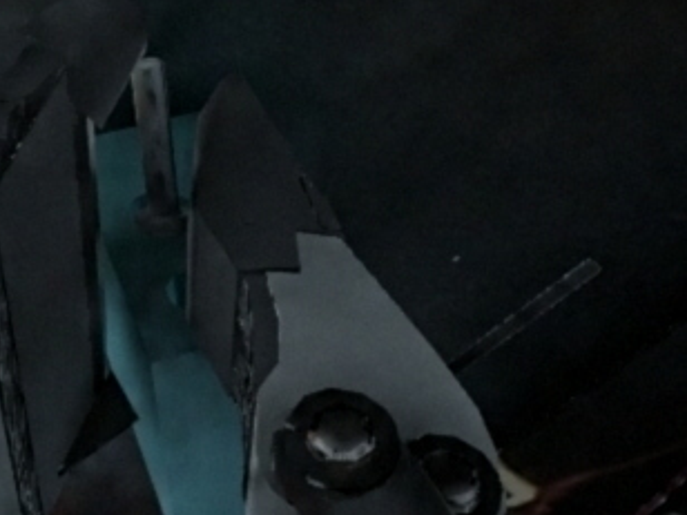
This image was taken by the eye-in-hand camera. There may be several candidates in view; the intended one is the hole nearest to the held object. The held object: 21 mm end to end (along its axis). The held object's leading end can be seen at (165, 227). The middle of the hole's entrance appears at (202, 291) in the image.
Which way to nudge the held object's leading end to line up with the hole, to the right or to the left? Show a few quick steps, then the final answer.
Leading end at (165, 227), hole at (202, 291)
Gap along the axis ≈ 6.9 mm
Pushed straight in, it lands at (171, 270)
Its miss has a component of 28.9 px to the left
Scale that way ≈ 7.99 px/mm
Offset = 28.9 / 7.99 = 3.6 mm
Answer: right
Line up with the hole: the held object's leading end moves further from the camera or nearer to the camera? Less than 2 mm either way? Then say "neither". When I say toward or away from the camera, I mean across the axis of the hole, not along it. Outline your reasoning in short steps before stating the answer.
Leading end at (165, 227), hole at (202, 291)
Gap along the axis ≈ 6.9 mm
Pushed straight in, it lands at (171, 270)
Its miss has a component of 24.2 px further from the camera
Scale that way ≈ 5.11 px/mm
Offset = 24.2 / 5.11 = 4.7 mm
Answer: nearer
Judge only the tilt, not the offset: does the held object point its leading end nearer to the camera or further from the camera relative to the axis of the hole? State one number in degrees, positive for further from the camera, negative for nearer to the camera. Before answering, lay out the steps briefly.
If it were straight, the held object would be seen about 54° from end-on
It's seen about 71° from end-on
Its back end leans 71 - 54 = 17° further from the camera, so its leading end points nearer to the camera
Answer: -17
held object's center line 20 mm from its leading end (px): (147, 69)
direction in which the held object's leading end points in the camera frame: [0.11, 0.96, 0.24]
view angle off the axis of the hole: 50 degrees
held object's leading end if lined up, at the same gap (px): (198, 247)
